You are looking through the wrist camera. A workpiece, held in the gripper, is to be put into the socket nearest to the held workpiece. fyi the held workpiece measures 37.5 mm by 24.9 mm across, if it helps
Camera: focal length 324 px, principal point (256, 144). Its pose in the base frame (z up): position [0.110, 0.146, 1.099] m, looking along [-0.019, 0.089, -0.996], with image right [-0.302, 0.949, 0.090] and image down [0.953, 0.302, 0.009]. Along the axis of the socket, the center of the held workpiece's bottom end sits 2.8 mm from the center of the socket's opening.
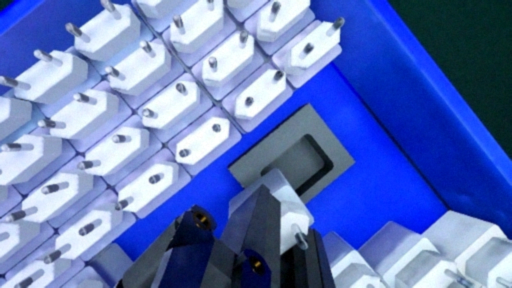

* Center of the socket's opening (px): (297, 169)
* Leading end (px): (263, 199)
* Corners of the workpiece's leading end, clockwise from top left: (227, 201), (276, 165), (299, 197), (250, 232)
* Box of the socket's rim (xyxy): [258, 131, 335, 207]
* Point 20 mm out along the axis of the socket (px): (305, 172)
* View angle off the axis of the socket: 13 degrees
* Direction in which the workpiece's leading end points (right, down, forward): [-0.07, -0.13, 0.99]
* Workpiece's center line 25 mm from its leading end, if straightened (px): (268, 207)
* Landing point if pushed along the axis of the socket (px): (263, 198)
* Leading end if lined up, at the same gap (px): (298, 169)
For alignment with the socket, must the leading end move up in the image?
Yes
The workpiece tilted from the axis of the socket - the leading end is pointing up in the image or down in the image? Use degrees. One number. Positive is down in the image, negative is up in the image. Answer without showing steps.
-7
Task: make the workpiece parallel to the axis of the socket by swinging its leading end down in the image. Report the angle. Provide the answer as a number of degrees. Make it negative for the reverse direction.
7
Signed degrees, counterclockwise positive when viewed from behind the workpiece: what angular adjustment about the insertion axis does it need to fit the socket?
+3
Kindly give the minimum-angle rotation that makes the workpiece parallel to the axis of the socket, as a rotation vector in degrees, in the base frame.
[1, -7, 0]
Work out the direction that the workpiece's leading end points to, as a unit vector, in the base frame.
[-0.12, -0.02, -0.99]
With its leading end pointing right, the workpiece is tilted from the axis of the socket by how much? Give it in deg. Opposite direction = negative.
1
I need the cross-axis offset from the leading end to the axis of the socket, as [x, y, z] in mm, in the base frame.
[-24.0, 15.5, 0.0]
